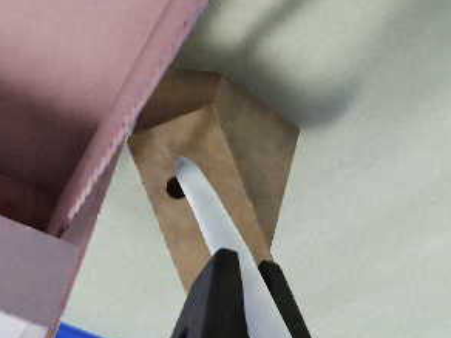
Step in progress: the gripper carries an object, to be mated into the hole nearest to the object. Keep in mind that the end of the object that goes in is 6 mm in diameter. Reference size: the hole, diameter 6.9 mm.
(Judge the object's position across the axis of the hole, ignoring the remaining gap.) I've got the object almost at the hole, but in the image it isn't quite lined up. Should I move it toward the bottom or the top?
bottom
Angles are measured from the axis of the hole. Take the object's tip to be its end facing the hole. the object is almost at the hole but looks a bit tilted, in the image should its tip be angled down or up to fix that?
its tip should be angled down.
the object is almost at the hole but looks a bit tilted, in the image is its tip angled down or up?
its tip is angled up.
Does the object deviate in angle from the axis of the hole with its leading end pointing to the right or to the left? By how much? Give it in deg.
left, 7°
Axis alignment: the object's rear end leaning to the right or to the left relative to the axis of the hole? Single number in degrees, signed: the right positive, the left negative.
+7
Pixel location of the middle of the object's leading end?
x=180, y=161
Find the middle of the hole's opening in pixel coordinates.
x=177, y=187
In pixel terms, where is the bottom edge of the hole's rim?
x=177, y=199
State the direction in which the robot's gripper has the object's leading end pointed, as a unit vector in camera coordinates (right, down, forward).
[-0.15, -0.30, 0.94]
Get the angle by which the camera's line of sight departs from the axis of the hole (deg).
2°
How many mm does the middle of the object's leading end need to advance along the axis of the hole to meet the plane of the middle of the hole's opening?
Hard to tell from nearly end-on: roughly 0 to 12 mm. A look from the side would settle it.
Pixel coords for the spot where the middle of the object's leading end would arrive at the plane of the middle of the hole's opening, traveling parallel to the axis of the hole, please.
x=180, y=162
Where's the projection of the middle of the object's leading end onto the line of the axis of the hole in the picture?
x=177, y=186
